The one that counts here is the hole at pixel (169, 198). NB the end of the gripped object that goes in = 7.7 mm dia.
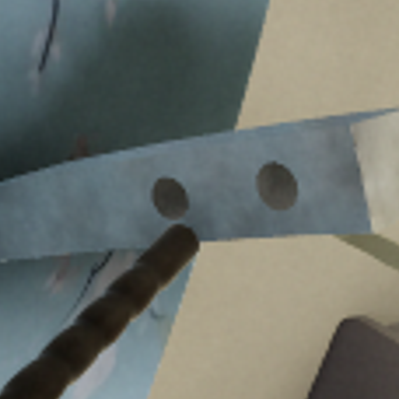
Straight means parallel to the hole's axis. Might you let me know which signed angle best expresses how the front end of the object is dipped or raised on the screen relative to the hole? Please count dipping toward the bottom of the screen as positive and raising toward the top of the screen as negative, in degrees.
-12.5°

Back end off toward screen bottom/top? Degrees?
Toward screen bottom, 12.5°

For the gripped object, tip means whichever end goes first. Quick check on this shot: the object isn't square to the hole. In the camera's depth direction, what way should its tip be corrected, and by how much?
Toward the camera, 5.0°

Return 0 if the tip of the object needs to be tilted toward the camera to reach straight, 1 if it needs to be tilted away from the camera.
0

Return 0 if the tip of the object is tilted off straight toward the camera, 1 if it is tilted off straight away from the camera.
1

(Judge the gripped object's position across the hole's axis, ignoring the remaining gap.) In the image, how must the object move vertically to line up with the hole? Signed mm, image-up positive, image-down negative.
+9 mm

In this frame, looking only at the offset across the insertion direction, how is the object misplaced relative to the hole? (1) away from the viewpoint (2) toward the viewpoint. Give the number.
2

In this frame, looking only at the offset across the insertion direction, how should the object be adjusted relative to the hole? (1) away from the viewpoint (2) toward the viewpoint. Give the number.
1

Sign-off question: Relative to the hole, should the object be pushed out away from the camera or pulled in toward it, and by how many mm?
Out away from the camera, 10 mm
